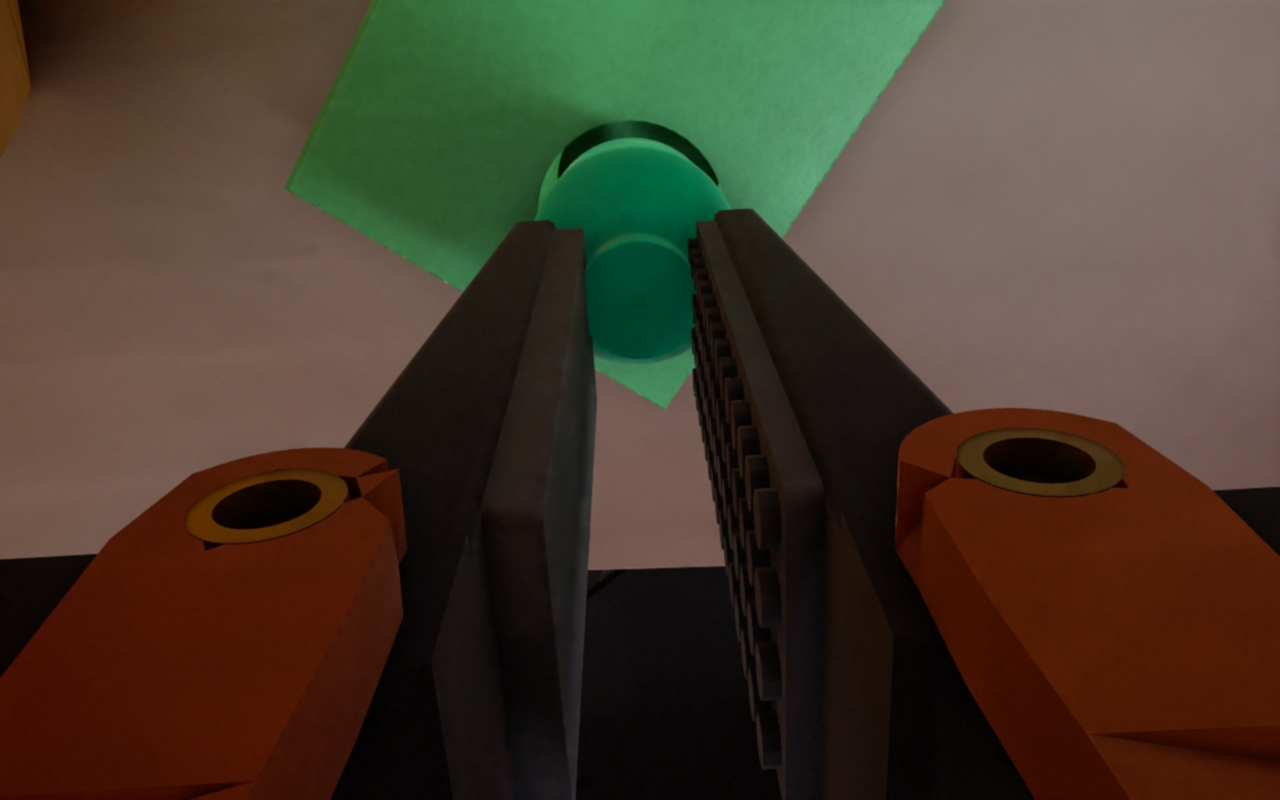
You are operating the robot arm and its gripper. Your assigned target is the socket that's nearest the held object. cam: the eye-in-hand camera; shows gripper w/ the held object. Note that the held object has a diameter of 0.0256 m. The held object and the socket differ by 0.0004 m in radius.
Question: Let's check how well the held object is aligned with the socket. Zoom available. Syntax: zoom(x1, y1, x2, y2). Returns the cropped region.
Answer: zoom(460, 10, 810, 360)
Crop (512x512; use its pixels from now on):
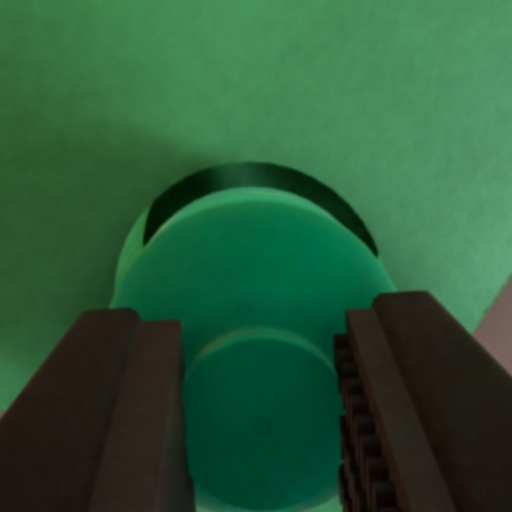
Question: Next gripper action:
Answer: Tilt the held object's rear end 4 degrees to the left, pivoting on its leading end. Then guide it straight in.
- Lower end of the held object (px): [252, 312]
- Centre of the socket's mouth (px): [250, 301]
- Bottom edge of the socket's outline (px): [250, 432]
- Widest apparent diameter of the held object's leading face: 247 px
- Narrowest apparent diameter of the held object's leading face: 244 px
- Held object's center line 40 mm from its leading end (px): [262, 423]
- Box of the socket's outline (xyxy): [114, 162, 386, 431]
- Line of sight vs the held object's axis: 11 degrees
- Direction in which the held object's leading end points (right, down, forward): [-0.03, -0.36, 0.93]
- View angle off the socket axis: 13 degrees
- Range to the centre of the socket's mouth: 14.6 cm
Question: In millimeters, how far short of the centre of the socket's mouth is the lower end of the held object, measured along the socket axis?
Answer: Can't tell exactly from nearly end-on: roughly 0 to 14 mm. A look from the side would help.
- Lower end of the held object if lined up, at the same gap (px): [249, 307]
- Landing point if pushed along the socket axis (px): [253, 306]
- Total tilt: 4 degrees
